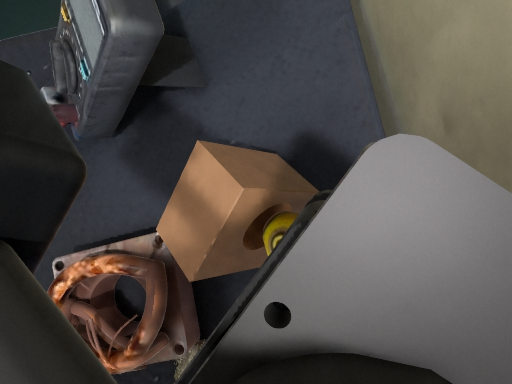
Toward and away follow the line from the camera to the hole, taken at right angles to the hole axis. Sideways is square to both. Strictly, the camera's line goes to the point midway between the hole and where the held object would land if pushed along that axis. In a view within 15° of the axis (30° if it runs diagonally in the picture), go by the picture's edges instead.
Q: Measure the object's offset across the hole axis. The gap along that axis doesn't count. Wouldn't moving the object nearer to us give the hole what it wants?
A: No

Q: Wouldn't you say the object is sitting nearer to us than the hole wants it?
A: Yes

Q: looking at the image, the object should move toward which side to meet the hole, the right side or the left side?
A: the left side

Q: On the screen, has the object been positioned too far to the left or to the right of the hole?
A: It has been positioned too far to the right.

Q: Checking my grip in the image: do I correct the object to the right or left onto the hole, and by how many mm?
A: Left, 3.3 mm

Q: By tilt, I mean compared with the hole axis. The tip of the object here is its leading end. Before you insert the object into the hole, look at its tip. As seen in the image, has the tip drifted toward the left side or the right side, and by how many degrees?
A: The left side, 4 degrees

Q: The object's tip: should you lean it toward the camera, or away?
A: away
